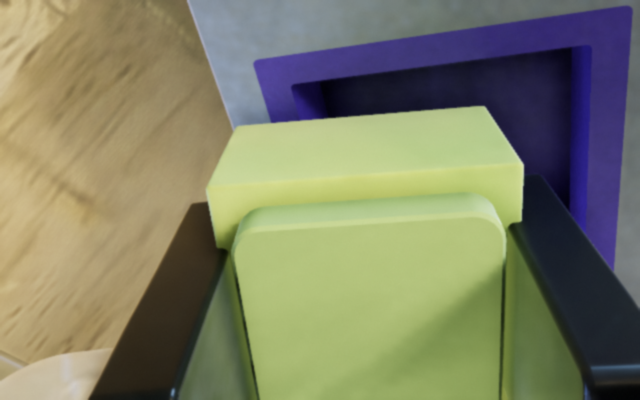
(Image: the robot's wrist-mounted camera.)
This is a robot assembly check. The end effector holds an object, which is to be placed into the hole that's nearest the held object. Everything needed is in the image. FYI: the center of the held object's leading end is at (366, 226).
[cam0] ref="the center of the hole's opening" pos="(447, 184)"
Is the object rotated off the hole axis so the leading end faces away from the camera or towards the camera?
Away
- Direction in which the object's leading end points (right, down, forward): [0.04, -0.43, 0.90]
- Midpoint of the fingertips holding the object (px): (368, 251)
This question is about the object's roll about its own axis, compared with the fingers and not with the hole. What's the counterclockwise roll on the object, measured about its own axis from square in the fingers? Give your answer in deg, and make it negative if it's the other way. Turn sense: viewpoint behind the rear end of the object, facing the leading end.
-0.7
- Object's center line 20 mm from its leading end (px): (371, 312)
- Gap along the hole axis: 5.9 mm
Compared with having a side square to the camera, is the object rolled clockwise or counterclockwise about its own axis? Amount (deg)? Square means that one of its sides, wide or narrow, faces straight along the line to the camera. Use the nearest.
Counterclockwise, 0.9°
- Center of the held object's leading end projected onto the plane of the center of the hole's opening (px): (370, 199)
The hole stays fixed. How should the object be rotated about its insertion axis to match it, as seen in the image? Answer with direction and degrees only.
counterclockwise 5.9 degrees
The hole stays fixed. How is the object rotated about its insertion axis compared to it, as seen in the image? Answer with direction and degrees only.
clockwise 5.9 degrees
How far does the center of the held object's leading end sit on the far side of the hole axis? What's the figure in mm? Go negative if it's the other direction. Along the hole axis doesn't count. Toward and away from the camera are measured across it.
+3.7
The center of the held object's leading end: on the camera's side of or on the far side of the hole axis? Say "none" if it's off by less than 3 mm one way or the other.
Far side
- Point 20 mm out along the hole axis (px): (447, 289)
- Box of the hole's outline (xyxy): [290, 44, 592, 282]
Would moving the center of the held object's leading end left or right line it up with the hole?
Right
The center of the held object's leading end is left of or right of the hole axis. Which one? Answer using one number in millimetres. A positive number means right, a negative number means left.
-10.5
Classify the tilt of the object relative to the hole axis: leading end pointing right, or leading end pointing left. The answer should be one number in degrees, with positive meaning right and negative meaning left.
-6.7
